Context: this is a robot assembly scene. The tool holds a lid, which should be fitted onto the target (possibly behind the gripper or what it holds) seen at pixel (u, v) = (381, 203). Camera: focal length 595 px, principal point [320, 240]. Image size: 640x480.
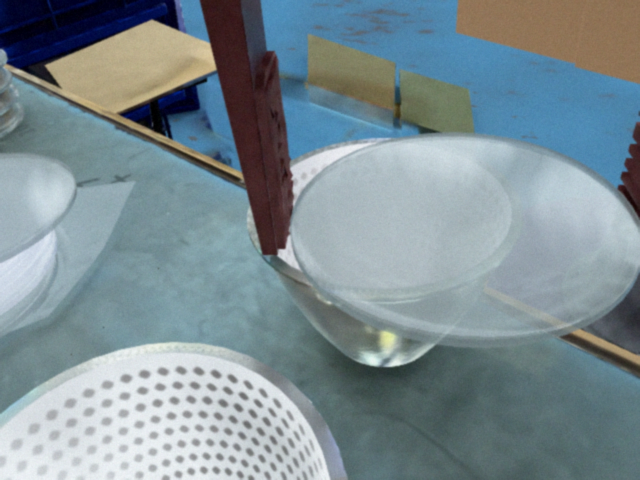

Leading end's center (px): [457, 221]
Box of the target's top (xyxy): [246, 138, 524, 297]
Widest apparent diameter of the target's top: 278 px
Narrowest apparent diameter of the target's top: 159 px
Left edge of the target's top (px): [249, 200]
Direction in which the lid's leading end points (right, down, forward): [0.07, 0.79, 0.61]

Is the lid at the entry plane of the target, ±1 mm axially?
No
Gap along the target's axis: 5 mm
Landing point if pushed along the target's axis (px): [455, 237]
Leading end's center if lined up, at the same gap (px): [381, 187]

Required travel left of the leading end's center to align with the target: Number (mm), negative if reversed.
+20

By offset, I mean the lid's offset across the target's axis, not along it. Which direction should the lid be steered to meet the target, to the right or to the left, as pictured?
It should be steered to the left.

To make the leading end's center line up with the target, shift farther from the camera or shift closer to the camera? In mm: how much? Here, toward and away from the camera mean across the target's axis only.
15 mm farther

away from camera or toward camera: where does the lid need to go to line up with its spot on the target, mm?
away from camera, 15 mm

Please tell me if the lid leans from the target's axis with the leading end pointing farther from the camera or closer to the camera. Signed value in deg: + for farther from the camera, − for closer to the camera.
0

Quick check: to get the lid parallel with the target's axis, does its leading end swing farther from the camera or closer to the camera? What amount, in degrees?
0 deg
